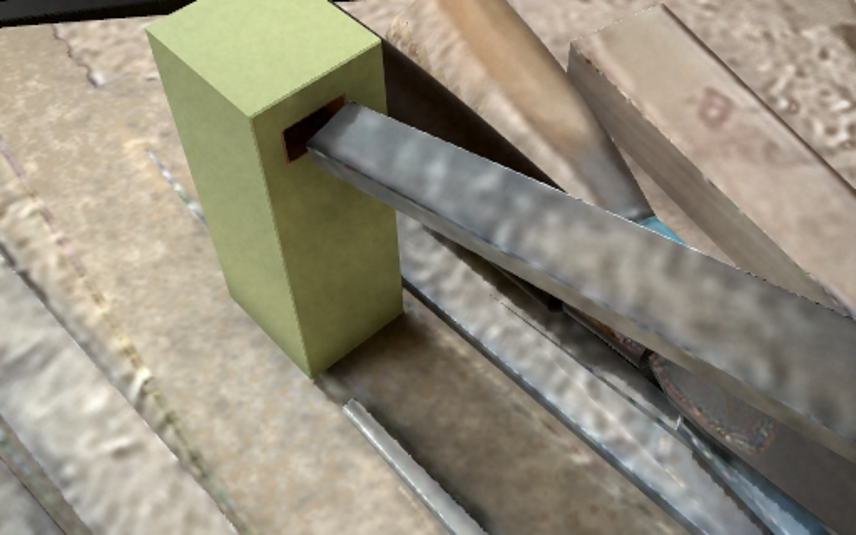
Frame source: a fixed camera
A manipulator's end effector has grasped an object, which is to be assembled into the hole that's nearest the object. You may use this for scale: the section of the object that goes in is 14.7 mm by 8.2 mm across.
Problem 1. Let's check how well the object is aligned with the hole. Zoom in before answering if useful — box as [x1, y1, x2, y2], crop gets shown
[160, 0, 490, 330]
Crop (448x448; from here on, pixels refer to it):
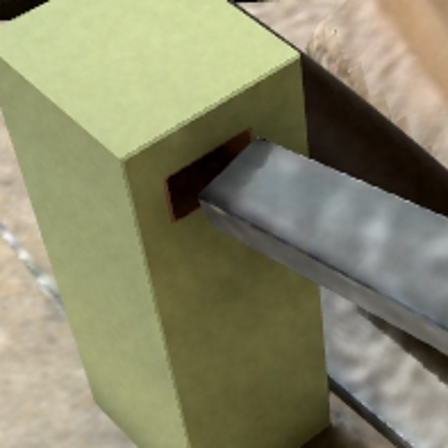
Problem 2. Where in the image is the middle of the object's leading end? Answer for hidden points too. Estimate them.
(229, 179)
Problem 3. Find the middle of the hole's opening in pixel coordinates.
(211, 175)
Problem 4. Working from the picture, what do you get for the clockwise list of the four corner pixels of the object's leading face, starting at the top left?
(249, 131), (262, 164), (210, 226), (195, 195)
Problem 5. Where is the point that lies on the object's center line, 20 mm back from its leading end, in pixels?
(335, 230)
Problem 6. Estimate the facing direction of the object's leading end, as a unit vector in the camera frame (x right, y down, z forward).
[-0.81, -0.43, 0.41]
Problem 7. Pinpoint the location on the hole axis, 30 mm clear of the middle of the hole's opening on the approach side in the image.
(342, 282)
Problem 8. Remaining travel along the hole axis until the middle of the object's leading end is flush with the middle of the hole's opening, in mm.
2.3 mm
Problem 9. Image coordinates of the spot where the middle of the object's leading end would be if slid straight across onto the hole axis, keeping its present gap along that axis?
(221, 183)
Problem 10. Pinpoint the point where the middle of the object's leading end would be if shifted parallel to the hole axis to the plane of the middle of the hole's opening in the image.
(220, 171)
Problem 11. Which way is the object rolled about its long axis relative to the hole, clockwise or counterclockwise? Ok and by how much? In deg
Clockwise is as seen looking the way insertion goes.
12 degrees counterclockwise
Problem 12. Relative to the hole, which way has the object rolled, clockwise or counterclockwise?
counterclockwise
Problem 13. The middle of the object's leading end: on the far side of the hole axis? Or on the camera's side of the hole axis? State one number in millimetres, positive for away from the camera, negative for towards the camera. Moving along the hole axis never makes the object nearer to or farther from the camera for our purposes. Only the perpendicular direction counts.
1.0
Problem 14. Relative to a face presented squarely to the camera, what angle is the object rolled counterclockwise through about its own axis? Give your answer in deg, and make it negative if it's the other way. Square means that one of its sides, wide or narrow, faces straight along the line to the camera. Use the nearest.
-25
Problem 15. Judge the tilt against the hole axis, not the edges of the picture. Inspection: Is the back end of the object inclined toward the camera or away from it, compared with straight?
The back end is inclined 4° away from the camera.
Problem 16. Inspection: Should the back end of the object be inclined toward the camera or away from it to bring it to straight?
The back end should be inclined 4° toward the camera.
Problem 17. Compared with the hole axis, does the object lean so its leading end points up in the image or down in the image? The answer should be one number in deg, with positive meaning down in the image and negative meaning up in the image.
11
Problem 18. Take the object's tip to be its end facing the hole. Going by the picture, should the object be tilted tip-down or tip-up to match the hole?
tip-up
